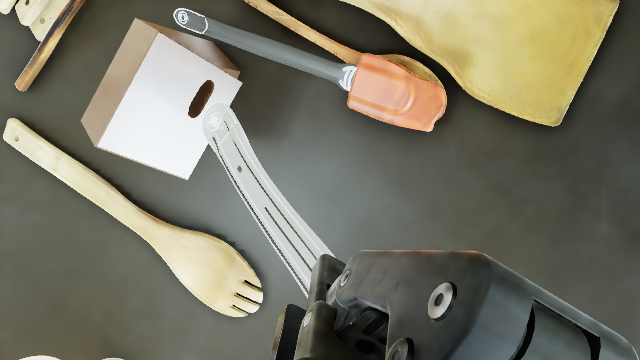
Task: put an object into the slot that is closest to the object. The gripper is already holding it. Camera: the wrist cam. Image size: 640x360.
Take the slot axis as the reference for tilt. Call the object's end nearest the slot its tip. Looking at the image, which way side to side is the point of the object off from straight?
Right

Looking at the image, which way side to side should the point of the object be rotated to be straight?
Left

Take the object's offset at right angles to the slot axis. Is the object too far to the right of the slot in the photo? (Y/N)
Y

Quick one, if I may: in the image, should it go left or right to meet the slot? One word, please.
left

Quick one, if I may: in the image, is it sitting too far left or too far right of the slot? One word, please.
right

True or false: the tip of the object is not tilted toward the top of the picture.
False

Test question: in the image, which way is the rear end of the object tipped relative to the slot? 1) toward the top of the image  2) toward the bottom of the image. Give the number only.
2

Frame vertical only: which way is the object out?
Toward the bottom
